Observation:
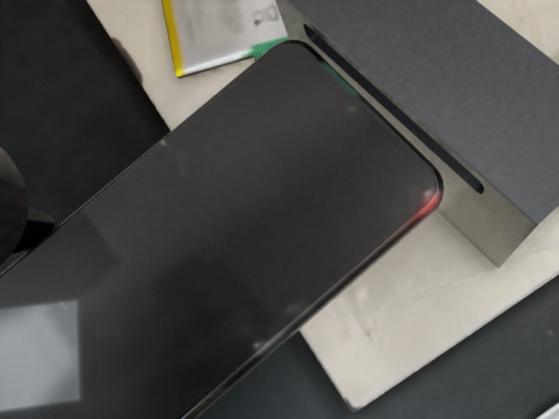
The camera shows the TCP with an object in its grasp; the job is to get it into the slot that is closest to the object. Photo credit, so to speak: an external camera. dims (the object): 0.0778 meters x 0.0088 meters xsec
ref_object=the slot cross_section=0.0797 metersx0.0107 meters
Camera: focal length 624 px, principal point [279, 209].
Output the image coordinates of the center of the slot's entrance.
[388, 105]
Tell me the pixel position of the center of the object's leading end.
[371, 106]
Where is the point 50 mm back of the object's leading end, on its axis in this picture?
[253, 207]
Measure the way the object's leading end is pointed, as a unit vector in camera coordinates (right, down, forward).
[0.76, -0.65, 0.05]
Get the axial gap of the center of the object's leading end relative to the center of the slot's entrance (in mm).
3.1 mm
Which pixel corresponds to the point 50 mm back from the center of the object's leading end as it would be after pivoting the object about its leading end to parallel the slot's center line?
[257, 211]
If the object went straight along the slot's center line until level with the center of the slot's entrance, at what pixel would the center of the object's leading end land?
[378, 100]
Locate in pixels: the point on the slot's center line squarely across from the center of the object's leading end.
[381, 111]
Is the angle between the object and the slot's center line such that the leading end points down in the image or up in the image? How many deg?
Down, 2°
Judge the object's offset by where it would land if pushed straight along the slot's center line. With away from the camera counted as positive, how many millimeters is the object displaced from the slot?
5.4 mm
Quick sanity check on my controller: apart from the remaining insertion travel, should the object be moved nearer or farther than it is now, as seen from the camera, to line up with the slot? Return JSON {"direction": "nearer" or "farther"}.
{"direction": "nearer"}
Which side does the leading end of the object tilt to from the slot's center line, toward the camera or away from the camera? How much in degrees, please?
Away, 1°
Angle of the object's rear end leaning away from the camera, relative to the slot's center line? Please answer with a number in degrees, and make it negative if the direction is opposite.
-1
